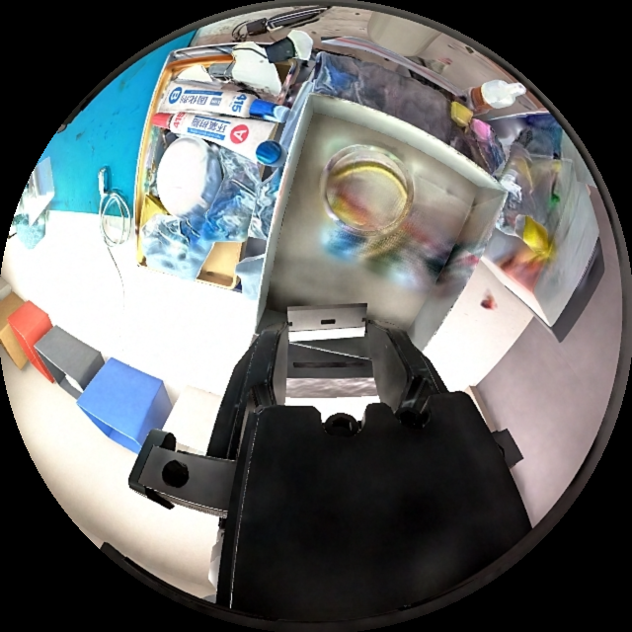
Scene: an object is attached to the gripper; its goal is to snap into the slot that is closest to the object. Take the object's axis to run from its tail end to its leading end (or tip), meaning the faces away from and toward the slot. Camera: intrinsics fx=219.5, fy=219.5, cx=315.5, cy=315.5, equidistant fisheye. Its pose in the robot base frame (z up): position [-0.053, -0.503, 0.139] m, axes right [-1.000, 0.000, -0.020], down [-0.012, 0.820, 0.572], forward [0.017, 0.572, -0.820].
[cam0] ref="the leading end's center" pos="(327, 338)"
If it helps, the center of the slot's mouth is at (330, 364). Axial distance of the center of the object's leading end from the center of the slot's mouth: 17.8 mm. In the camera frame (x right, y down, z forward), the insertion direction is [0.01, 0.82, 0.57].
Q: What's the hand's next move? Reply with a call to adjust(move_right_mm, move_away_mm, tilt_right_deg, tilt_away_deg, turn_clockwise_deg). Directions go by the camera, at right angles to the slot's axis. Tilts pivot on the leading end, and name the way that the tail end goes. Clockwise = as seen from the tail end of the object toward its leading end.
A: adjust(2.2, -1.8, 0, -6, 7)
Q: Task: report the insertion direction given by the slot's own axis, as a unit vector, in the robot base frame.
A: [-0.01, 1.00, 0.00]
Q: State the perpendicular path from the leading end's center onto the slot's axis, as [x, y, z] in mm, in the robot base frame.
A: [-2.1, 0.0, 1.9]
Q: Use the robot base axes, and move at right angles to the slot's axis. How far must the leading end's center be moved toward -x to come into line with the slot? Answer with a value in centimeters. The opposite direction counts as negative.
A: 0.21
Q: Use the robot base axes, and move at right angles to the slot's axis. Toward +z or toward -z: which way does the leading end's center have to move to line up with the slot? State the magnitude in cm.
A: +z, 0.19 cm
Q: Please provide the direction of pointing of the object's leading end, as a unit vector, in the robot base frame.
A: [0.00, 0.99, 0.10]
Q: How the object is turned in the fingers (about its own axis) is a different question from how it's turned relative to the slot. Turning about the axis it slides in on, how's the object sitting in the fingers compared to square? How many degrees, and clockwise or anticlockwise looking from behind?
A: 6 degrees anticlockwise
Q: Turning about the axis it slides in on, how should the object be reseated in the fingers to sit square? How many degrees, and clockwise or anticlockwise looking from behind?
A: 6 degrees clockwise
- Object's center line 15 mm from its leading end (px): (328, 312)
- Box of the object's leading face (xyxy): [289, 335, 364, 341]
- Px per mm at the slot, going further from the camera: 1.3
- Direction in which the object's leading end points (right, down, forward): [0.00, 0.87, 0.49]
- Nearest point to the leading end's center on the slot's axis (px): (331, 341)
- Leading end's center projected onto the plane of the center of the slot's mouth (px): (326, 362)
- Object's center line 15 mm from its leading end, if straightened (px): (328, 314)
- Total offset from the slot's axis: 0.28 cm
